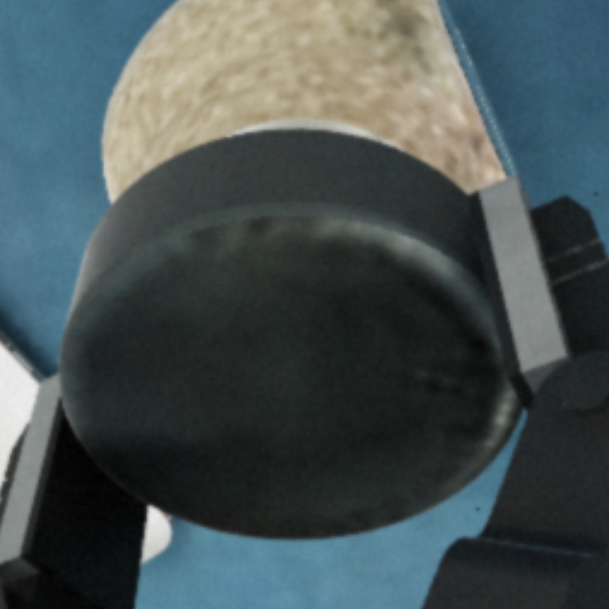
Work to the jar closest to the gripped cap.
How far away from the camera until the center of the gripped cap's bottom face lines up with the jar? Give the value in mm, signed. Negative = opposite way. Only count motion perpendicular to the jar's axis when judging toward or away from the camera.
0
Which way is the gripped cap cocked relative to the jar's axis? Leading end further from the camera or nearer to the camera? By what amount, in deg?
Nearer, 15 deg
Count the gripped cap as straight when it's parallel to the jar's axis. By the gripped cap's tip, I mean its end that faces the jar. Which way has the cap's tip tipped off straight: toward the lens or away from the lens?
Toward the lens, by 15°.
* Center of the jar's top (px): [307, 282]
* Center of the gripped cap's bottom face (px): [295, 316]
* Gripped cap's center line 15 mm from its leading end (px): [295, 385]
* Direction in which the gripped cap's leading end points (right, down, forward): [-0.01, -0.69, 0.72]
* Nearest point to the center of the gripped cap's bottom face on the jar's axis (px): [296, 314]
